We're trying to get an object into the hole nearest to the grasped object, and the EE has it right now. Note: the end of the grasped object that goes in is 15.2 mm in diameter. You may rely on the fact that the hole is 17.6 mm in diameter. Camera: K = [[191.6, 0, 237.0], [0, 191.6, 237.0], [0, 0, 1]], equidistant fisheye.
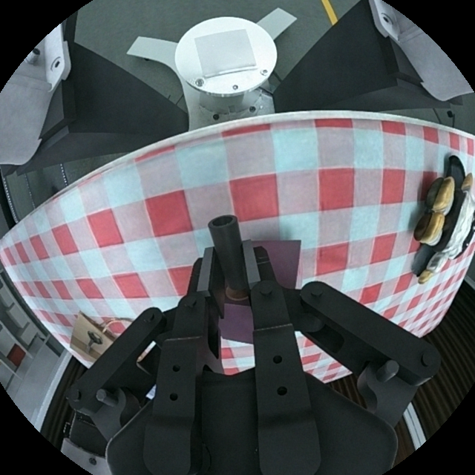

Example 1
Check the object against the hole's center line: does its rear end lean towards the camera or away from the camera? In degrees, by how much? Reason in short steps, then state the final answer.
If it were straight, the object would be seen about 51° from end-on
It's seen about 48° from end-on
Its rear end leans 51 - 48 = 3° towards the camera, so its leading end points away from the camera
Answer: 3° towards
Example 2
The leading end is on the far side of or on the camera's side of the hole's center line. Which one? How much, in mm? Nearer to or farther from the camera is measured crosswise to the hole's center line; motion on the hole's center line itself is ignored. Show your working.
Leading end at (238, 283), hole at (240, 289)
Gap along the axis ≈ 5.4 mm
Pushed straight in, it lands at (240, 289)
Its miss has a component of 0.1 px towards the camera
Scale that way ≈ 0.99 px/mm
Offset = 0.1 / 0.99 = 0.1 mm
Answer: 0.1 mm to the camera's side
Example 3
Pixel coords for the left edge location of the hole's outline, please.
(227, 292)
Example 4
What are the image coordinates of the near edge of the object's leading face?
(240, 290)
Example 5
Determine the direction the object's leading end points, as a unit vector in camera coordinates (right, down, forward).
[0.19, 0.86, 0.48]
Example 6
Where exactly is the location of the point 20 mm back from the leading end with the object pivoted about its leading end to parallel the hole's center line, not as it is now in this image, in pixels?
(231, 258)
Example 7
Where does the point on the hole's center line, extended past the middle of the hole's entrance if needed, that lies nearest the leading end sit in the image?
(238, 283)
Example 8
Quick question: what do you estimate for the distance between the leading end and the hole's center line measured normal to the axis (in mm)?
0.2
